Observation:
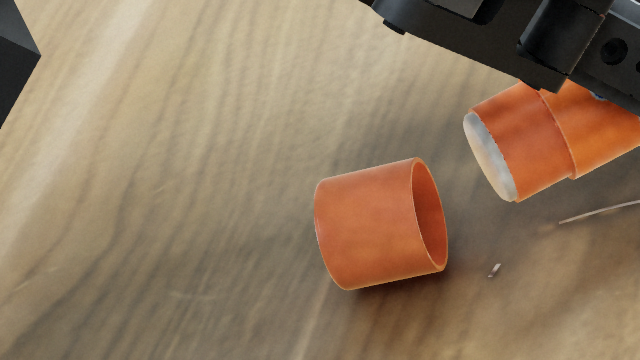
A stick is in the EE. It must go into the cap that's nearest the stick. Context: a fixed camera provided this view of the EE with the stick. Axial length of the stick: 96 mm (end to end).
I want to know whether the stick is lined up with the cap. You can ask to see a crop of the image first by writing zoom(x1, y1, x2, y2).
zoom(320, 10, 620, 310)
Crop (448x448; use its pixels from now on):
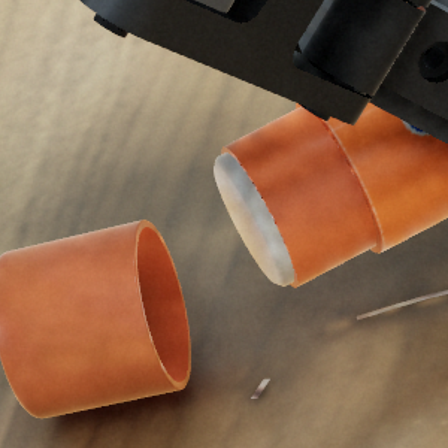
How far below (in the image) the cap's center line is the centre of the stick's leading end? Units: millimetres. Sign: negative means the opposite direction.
-9
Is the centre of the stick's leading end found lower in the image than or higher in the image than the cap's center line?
higher
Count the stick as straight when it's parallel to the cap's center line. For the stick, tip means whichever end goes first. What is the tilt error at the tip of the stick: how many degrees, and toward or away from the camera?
21° toward the camera
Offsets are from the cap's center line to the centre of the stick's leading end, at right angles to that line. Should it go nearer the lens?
Yes
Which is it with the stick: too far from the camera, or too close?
Too far from the camera, 2 mm.
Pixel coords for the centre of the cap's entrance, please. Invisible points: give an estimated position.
(163, 304)
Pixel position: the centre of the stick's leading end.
(245, 224)
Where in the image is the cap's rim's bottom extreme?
(181, 382)
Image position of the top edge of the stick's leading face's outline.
(211, 160)
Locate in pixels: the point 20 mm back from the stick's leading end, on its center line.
(357, 166)
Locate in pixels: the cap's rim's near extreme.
(143, 309)
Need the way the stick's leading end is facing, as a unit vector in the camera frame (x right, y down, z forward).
[-0.88, 0.46, -0.08]
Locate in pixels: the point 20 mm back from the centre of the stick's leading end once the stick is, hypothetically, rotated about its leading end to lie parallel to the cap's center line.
(368, 196)
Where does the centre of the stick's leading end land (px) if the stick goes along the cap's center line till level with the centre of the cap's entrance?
(153, 245)
